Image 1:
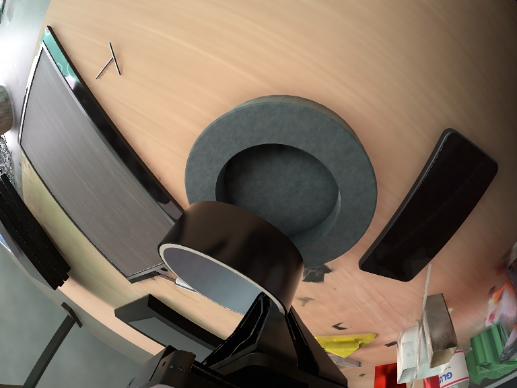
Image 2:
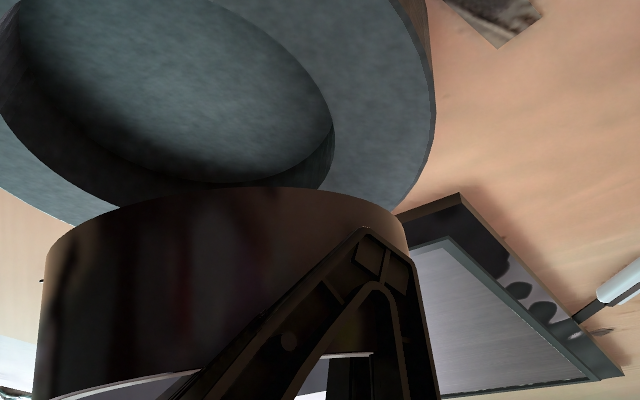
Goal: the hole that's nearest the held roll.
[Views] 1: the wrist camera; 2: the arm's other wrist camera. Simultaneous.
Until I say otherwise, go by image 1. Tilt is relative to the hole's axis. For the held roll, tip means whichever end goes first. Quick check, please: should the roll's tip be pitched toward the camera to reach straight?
No
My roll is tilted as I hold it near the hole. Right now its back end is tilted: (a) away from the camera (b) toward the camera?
a
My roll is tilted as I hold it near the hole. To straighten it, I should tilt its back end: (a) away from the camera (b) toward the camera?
b
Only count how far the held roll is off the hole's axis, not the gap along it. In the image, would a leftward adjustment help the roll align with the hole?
No
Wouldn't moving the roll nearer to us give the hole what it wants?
Yes
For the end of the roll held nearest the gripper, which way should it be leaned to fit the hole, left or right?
right
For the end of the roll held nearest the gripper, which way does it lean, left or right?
left
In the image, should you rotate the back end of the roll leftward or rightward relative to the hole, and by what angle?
Rightward, 7.6°
